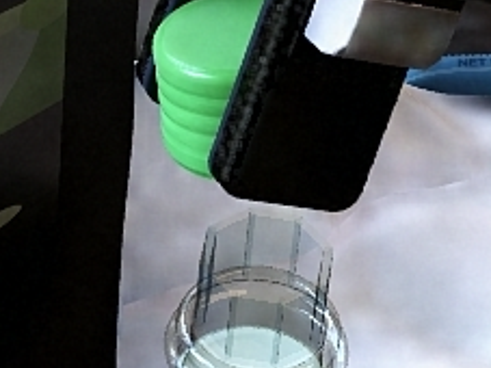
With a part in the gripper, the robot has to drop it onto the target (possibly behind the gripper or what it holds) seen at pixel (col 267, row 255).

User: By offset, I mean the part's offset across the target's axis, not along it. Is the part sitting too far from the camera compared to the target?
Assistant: No
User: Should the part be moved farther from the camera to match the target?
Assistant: Yes
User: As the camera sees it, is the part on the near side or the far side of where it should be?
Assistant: the near side
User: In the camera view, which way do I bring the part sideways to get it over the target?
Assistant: To the right
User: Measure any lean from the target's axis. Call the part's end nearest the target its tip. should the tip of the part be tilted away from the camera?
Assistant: yes
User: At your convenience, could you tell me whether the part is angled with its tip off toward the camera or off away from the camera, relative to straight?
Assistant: Toward
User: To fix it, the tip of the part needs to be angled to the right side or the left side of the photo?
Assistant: It needs to be angled to the left side.
